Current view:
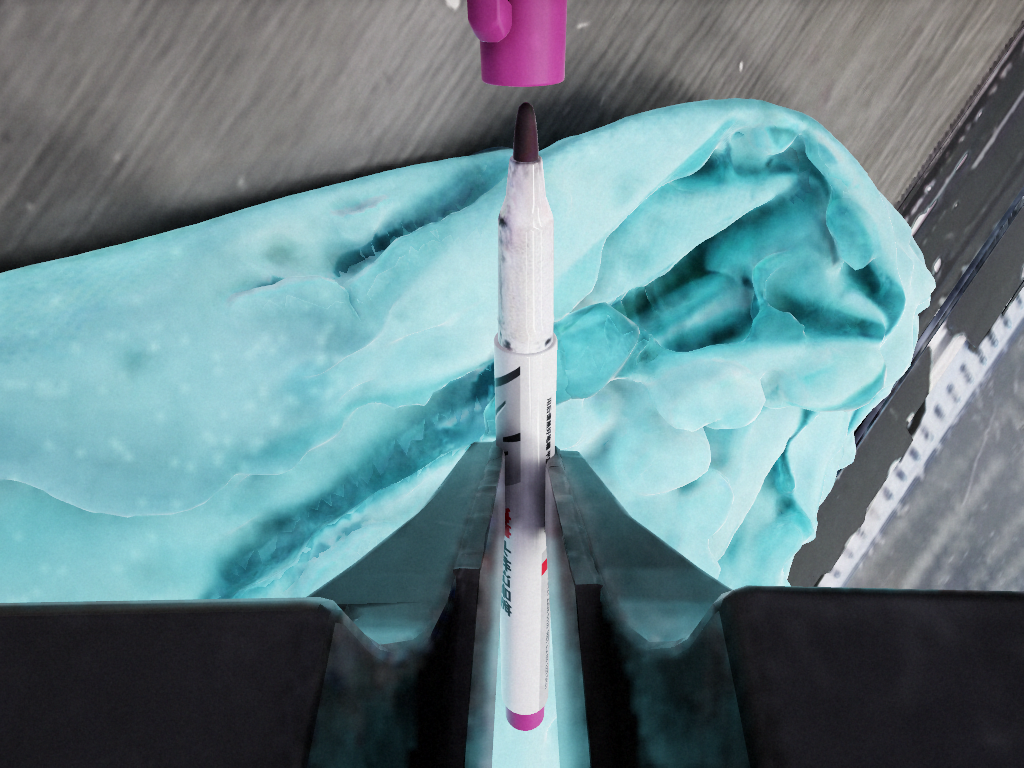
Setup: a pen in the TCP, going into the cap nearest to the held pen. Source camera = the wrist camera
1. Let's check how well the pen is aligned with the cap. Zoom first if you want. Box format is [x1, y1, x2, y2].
[340, 20, 670, 350]
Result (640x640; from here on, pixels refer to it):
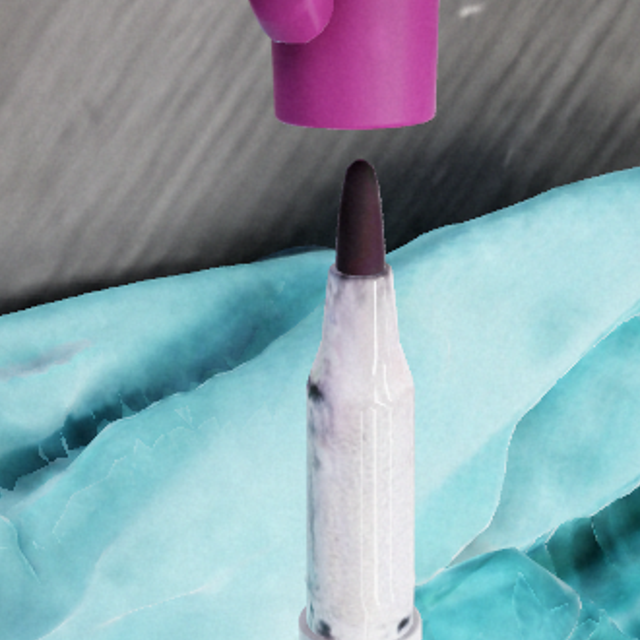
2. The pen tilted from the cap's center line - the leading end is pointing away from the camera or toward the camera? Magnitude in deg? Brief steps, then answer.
Leading end at [360, 160]
30 mm back along its center line: [359, 548]
If it were straight, that would be at [361, 570]
The difference has a component of 19.3 px away from the camera
At about 4.91 px/mm, that's 19.3 / 4.91 = 3.9 mm
Its back end leans asin(3.9 / 30) = 7° that way, so its leading end points toward the camera
=> toward, 7°
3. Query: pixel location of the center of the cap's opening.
[354, 118]
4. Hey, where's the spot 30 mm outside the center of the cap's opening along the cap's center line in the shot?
[355, 537]
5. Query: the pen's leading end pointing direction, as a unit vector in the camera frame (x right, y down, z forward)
[-0.01, -0.82, -0.57]
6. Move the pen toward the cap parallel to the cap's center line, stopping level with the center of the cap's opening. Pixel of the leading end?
[360, 118]
